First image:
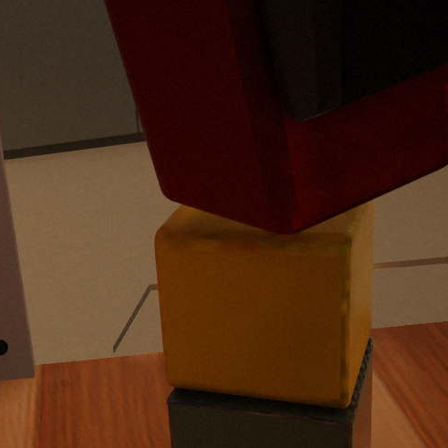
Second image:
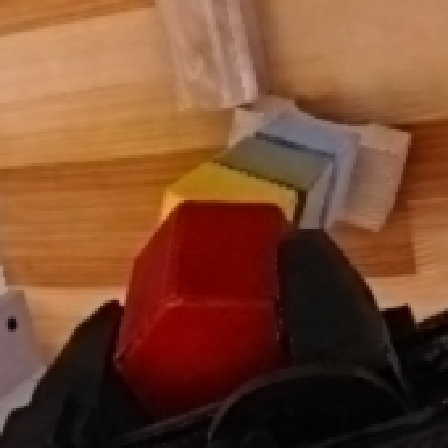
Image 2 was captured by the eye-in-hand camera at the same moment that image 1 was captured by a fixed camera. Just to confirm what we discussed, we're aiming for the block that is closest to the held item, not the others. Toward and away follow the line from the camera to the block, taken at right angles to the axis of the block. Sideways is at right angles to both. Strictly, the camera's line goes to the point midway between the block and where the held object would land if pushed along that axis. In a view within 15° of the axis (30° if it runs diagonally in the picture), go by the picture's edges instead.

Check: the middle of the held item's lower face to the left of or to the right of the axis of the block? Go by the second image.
right
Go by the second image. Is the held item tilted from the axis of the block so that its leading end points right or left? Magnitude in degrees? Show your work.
Leading end at [225, 270]
30 mm back along its center line: [224, 347]
If it were straight, that would be at [170, 326]
The difference has a component of 51.7 px right
At about 4.92 px/mm, that's 51.7 / 4.92 = 10.5 mm
Its rear end leans asin(10.5 / 30) = 20° that way, so its leading end points left
=> 20° left
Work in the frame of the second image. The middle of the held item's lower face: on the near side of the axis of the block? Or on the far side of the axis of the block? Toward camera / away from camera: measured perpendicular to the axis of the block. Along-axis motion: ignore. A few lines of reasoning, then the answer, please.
The second image: leading end at [225, 270], block at [201, 259]
The first image: leading end at [299, 137], block at [266, 203]
Let g be the gap along the axis, d the offset away from the second image's camera, and s the offset to the right in the second image
s ≈ 6.1 mm
In the second image it looks -2.3 mm out along the axis: 0.54 g + 0.84 d - 0.02 s = -2.3
In the first image it looks 9.2 mm out along the axis: 0.94 g + 0.22 d - 0.25 s = 9.2
Solving: g = 14.1 mm, d = -11.7 mm
=> near side
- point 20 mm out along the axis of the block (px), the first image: [262, 80]
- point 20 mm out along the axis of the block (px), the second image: [167, 291]
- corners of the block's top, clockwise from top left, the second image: [162, 190], [264, 227], [238, 326], [143, 288]
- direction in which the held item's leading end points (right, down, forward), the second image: [0.05, -0.28, 0.96]
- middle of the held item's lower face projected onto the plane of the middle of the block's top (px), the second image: [246, 249]
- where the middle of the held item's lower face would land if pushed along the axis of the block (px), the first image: [300, 228]
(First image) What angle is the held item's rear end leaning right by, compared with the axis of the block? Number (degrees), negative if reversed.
-7
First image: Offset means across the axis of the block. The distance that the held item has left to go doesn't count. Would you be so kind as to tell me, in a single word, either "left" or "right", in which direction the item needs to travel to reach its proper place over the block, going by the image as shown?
left
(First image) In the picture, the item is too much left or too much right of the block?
Too much right
